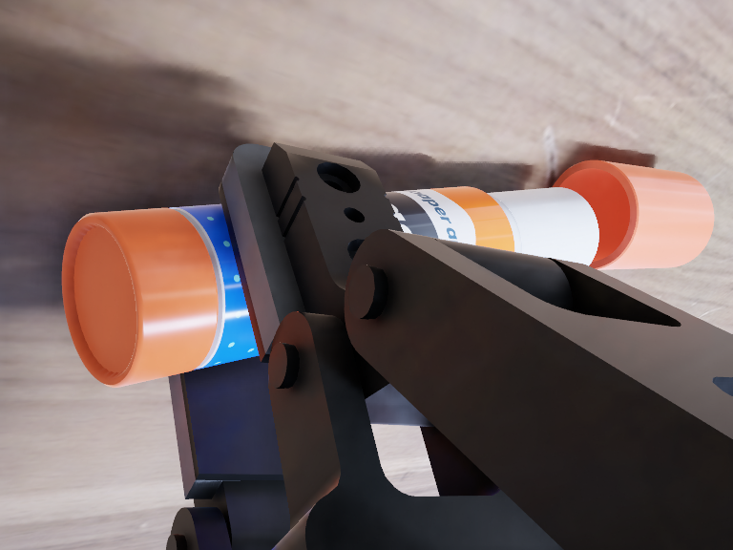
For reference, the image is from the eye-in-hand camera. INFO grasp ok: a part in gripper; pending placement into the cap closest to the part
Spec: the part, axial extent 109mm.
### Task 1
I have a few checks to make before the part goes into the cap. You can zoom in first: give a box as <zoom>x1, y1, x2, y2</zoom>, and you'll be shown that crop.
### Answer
<zoom>420, 100, 680, 360</zoom>
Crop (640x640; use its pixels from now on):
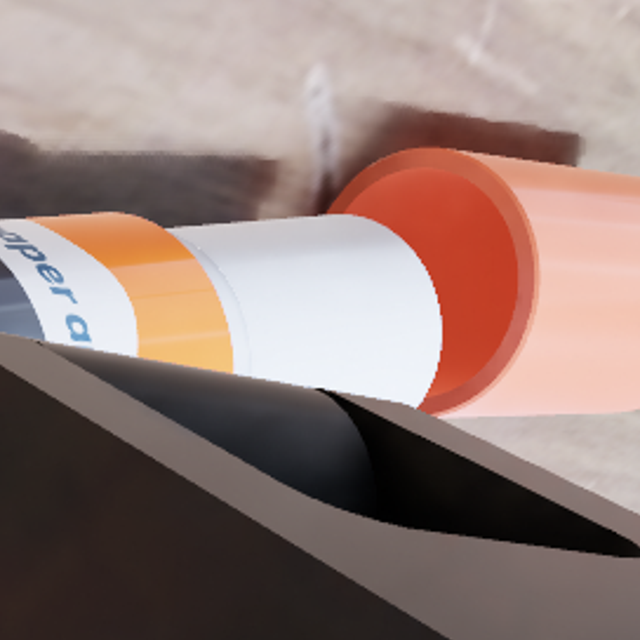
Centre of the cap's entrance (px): (415, 283)
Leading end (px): (342, 328)
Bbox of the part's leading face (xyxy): [250, 214, 442, 440]
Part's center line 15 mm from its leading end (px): (242, 343)
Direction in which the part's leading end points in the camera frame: [0.73, -0.12, 0.67]
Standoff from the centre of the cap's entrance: 8 mm
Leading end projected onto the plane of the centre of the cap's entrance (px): (393, 329)
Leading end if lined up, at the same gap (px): (364, 280)
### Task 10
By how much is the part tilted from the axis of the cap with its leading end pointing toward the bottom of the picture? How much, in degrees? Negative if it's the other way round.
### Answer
-6
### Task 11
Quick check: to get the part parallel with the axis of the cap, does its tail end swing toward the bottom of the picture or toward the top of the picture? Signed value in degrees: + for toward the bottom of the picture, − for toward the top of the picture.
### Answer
-6
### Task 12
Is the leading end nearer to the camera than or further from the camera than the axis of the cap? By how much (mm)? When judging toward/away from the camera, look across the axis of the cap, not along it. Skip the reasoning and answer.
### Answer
2 mm further
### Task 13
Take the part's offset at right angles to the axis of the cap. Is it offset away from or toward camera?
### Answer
Away
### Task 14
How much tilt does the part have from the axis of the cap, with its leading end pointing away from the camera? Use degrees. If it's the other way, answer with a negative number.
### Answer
2
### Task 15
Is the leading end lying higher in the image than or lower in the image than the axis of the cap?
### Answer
Lower
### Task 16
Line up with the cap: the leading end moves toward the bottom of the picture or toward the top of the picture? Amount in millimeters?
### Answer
4 mm up
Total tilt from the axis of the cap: 6 degrees
